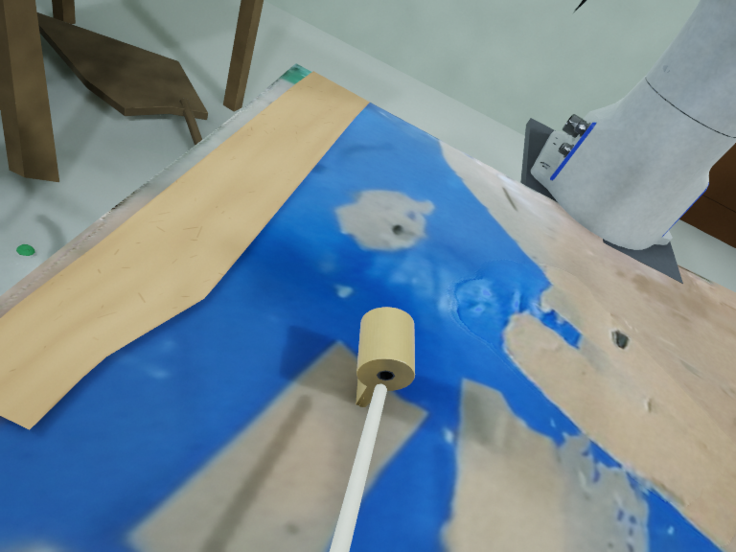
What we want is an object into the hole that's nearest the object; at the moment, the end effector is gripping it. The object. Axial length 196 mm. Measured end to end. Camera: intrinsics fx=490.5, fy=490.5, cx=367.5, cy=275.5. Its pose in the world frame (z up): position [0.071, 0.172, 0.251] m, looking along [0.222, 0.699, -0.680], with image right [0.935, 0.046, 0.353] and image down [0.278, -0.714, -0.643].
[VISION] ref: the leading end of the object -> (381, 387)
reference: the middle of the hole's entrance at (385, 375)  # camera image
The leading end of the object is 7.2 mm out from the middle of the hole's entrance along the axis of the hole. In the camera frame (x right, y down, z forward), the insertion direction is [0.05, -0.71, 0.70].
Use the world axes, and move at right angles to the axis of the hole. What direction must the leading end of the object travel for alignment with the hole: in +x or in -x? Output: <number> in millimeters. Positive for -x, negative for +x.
-2
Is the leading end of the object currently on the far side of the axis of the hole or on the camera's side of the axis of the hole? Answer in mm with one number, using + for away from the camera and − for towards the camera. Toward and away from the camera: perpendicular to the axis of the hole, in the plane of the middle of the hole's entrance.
0
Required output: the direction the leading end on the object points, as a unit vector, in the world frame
[0.23, 0.96, -0.15]
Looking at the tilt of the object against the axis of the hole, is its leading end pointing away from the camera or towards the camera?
Away
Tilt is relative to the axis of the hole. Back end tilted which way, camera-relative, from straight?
Toward the camera.
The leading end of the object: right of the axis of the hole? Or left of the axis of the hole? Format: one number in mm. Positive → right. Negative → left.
-2
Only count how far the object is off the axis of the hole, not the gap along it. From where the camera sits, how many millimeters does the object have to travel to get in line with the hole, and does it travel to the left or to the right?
2 mm, to the right
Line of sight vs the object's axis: 46 degrees
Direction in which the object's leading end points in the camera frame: [0.20, -0.52, 0.83]
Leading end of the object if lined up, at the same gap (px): (385, 387)
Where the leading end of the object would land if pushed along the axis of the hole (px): (381, 375)
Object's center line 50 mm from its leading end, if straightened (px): (377, 482)
